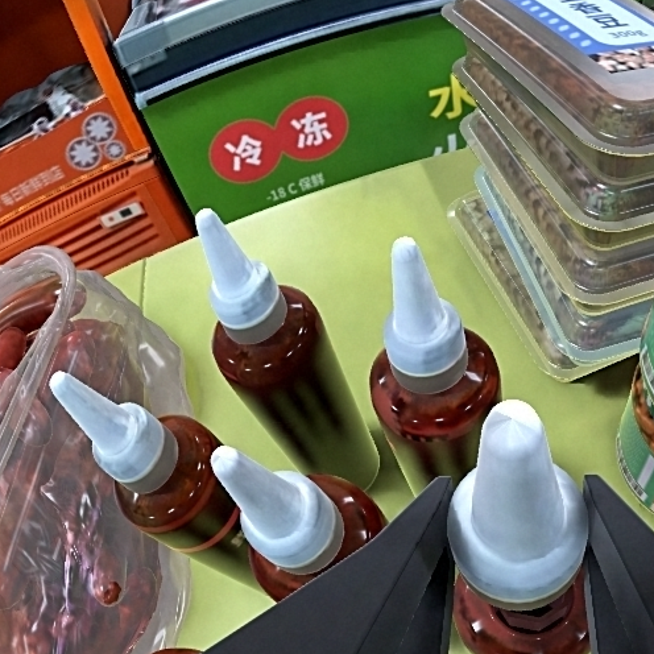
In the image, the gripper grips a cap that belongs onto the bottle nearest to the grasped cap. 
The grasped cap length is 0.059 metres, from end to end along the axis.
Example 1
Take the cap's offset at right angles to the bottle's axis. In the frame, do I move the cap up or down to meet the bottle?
down
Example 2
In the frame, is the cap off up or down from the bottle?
up
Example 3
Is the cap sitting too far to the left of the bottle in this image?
Yes
